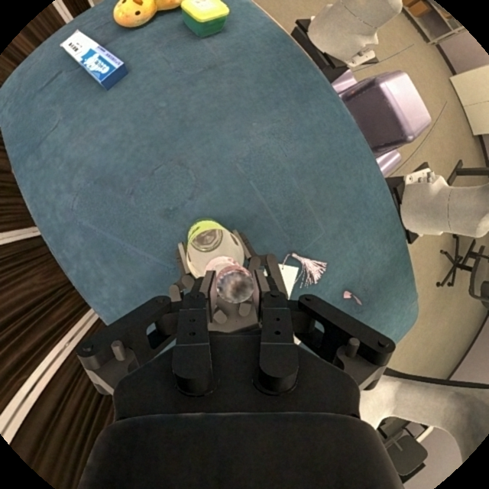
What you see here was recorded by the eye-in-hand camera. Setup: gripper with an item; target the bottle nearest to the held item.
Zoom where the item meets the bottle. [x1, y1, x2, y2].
[190, 230, 290, 330]
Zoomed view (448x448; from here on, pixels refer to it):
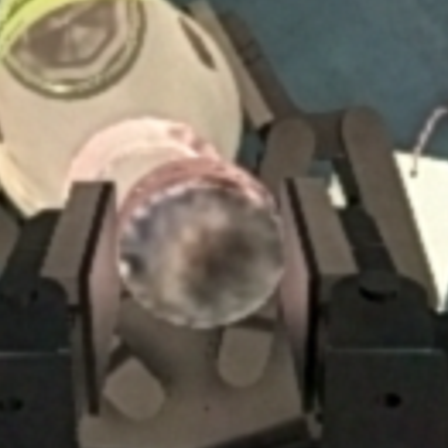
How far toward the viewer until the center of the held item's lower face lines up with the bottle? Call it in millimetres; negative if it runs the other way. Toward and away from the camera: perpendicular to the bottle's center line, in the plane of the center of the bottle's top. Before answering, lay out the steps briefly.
Leading end at [198, 234], bottle at [153, 211]
Gap along the axis ≈ 12.7 mm
Pushed straight on, it lands at [188, 210]
Its miss has a component of 11.6 px away from the viewer
Scale that way ≈ 5.18 px/mm
Offset = 11.6 / 5.18 = 2.2 mm
Final answer: +2.2
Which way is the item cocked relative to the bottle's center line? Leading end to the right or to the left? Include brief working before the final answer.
Leading end at [198, 234]
10 mm back along its center line: [198, 261]
If it were straight, that would be at [207, 255]
The difference has a component of 10.7 px to the left
At about 6.26 px/mm, that's 10.7 / 6.26 = 1.7 mm
Its back end leans asin(1.7 / 10) = 10° that way, so its leading end points to the right
Final answer: right
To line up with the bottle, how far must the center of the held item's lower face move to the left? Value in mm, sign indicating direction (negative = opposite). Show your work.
Leading end at [198, 234], bottle at [153, 211]
Gap along the axis ≈ 12.7 mm
Pushed straight on, it lands at [188, 210]
Its miss has a component of 32.6 px to the right
Scale that way ≈ 5.5 px/mm
Offset = 32.6 / 5.5 = 5.9 mm
Final answer: +5.9
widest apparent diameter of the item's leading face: 167 px
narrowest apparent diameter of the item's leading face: 149 px
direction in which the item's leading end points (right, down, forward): [-0.04, -0.27, 0.96]
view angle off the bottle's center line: 19°
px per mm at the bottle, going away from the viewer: 5.2
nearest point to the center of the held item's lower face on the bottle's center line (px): [161, 235]
